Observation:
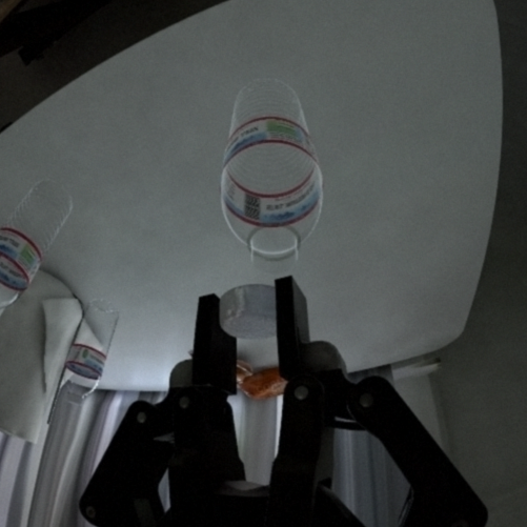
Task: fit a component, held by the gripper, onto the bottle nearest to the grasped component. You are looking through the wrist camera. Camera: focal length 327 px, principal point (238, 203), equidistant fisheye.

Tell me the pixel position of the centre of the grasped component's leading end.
(254, 301)
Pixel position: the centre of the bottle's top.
(274, 258)
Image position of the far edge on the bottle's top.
(274, 273)
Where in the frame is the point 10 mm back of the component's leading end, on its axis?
(254, 323)
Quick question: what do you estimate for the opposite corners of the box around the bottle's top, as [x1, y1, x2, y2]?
[251, 242, 297, 273]
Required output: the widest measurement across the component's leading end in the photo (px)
69 px
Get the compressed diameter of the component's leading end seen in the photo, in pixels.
33 px
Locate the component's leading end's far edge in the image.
(255, 316)
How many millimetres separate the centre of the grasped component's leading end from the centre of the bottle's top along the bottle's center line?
29.6 mm
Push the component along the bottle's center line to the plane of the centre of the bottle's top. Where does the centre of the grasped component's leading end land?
(255, 249)
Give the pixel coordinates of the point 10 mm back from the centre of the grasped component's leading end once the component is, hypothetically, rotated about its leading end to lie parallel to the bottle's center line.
(253, 322)
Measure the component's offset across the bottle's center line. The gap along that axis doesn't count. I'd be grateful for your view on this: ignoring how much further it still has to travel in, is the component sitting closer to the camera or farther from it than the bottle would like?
closer
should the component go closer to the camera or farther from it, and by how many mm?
farther from the camera, 6.5 mm
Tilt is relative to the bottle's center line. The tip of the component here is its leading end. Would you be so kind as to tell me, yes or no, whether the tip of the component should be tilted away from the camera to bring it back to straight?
Yes
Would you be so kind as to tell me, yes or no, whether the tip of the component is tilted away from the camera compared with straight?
No
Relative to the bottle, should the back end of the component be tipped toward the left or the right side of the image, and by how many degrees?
Toward the left side, 2.2 degrees
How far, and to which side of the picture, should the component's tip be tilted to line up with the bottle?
2.2° to the right
